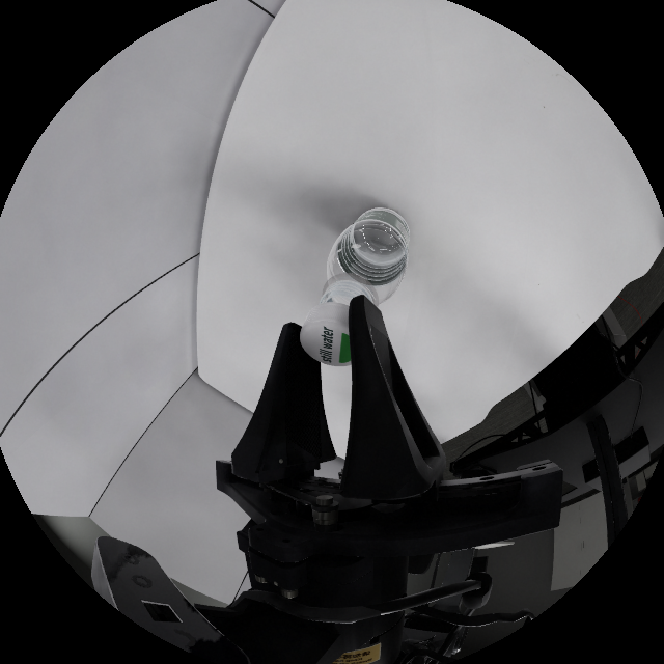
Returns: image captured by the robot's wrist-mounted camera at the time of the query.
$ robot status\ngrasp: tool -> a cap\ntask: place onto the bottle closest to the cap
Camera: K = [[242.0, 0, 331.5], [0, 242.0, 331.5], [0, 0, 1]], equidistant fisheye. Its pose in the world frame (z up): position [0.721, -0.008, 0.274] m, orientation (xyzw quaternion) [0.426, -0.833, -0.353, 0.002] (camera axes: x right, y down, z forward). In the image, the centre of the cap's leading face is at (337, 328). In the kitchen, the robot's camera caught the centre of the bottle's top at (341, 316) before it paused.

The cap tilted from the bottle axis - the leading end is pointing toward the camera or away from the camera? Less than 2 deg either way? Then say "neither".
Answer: Toward
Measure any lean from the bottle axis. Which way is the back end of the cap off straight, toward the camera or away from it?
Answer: Away from the camera, by 5°.
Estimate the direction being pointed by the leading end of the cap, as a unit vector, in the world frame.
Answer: [0.13, -0.03, -0.99]
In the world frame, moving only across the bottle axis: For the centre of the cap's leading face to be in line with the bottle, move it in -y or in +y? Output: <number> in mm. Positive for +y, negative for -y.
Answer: -1.8
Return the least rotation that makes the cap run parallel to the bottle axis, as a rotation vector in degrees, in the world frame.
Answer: [2, 7, 0]
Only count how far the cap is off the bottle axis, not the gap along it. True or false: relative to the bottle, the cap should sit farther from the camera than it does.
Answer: False
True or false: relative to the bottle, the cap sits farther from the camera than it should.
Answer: True
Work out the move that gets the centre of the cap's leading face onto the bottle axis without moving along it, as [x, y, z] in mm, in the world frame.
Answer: [1.6, -1.8, 0.0]
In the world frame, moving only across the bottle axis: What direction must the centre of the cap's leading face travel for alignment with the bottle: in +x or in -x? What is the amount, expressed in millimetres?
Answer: +x, 1.6 mm
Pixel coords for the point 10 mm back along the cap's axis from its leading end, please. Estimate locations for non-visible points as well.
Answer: (332, 342)
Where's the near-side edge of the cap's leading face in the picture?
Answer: (348, 305)
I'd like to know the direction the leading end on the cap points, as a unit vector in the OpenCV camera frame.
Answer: [0.23, -0.69, 0.69]
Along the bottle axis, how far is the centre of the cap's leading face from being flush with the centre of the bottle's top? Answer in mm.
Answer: 6.3 mm
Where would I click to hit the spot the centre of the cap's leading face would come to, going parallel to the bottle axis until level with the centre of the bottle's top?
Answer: (340, 320)
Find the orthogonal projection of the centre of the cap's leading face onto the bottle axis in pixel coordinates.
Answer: (337, 324)
